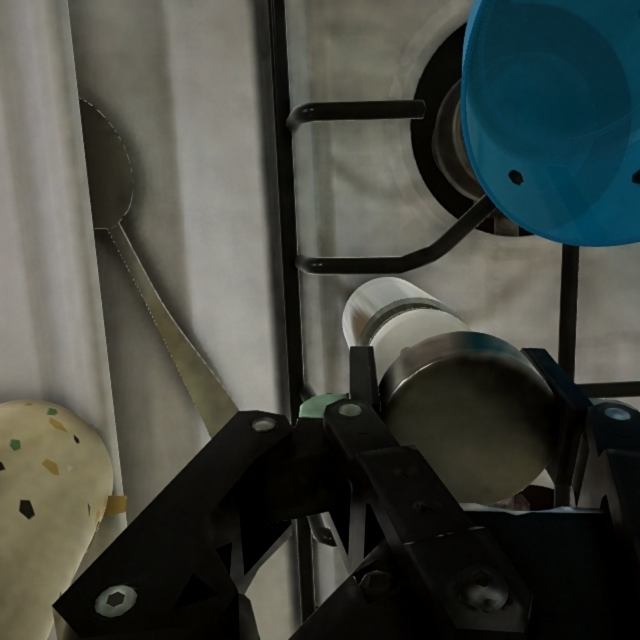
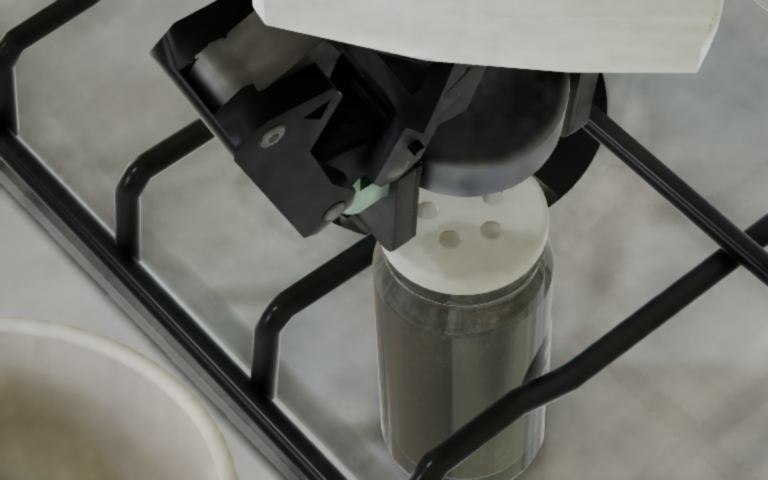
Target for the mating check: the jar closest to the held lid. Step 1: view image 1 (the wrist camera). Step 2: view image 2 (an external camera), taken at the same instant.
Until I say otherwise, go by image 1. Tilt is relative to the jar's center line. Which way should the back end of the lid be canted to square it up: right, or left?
It should be canted right.

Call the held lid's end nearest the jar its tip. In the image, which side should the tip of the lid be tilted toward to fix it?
Left

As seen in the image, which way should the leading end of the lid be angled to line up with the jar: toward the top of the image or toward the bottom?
bottom
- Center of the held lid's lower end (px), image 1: [456, 407]
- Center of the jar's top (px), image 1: [426, 371]
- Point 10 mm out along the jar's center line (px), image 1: [433, 379]
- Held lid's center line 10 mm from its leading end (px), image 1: [465, 427]
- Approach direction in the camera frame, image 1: [-0.02, -0.18, 0.98]
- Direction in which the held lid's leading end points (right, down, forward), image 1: [0.02, -0.35, 0.94]
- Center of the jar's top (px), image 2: [462, 211]
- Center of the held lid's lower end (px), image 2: [462, 109]
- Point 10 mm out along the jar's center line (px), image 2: [462, 185]
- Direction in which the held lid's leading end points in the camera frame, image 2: [-0.04, 0.45, 0.89]
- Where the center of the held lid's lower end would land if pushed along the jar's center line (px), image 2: [463, 210]
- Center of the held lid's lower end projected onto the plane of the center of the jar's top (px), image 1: [427, 370]

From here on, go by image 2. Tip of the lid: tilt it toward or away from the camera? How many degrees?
Toward, 9°

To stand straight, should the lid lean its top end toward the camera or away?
away
